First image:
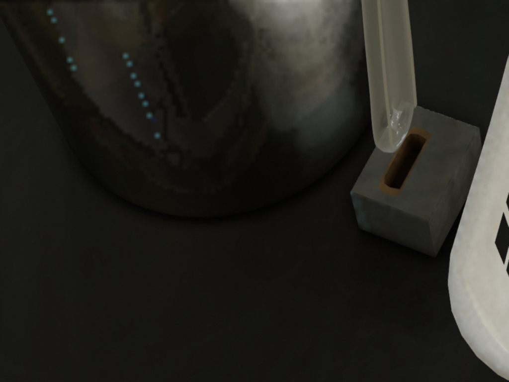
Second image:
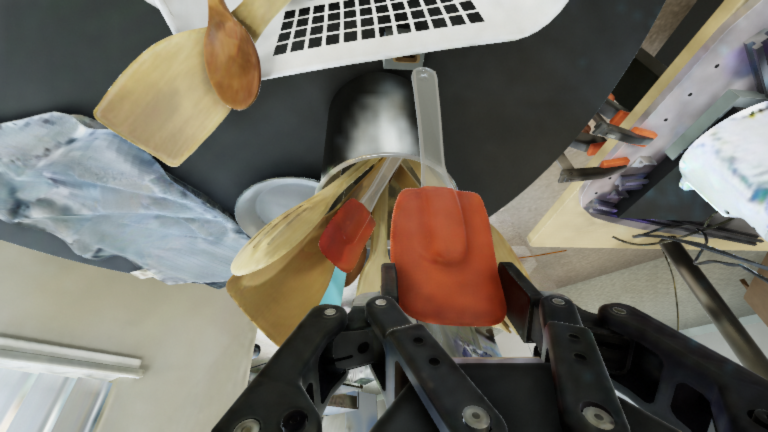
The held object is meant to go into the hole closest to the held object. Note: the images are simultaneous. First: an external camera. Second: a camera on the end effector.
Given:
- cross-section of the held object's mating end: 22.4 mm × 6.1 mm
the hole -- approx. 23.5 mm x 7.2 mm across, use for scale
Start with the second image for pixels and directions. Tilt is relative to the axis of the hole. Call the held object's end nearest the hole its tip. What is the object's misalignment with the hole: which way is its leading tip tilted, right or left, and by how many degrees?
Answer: Right, 4.4 degrees

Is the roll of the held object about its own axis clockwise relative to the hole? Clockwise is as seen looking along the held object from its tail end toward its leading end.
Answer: No

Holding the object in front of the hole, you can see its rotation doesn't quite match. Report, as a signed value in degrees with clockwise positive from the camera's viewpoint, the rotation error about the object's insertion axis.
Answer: -1.8 degrees

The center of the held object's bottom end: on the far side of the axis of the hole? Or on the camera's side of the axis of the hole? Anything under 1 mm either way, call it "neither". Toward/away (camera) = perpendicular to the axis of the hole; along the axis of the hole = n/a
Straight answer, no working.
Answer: Camera's side

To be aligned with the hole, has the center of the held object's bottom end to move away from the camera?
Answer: Yes

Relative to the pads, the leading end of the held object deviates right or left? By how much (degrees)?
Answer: Right, 1.4°

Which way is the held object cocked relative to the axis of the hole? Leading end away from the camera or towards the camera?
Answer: Away

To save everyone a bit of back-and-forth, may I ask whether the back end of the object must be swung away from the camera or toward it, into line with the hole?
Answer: Away

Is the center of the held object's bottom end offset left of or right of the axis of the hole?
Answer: Right

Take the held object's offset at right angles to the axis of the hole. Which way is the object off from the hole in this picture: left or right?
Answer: right

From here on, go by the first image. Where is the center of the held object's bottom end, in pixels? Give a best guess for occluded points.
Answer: [396, 140]

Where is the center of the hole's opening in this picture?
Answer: [404, 160]

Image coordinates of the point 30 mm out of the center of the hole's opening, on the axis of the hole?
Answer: [395, 116]

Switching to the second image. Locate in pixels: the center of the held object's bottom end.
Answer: [423, 69]

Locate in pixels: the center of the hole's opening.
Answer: [406, 58]

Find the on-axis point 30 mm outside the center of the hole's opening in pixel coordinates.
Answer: [409, 72]

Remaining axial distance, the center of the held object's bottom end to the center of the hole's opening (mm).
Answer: 35.5 mm

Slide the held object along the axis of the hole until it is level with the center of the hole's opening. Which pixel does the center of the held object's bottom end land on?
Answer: [418, 52]

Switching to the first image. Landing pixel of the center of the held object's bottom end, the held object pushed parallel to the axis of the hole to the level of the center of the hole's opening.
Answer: [407, 193]

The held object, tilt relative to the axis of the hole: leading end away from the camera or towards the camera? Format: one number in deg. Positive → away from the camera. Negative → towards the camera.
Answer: -3.7

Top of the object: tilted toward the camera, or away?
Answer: Away
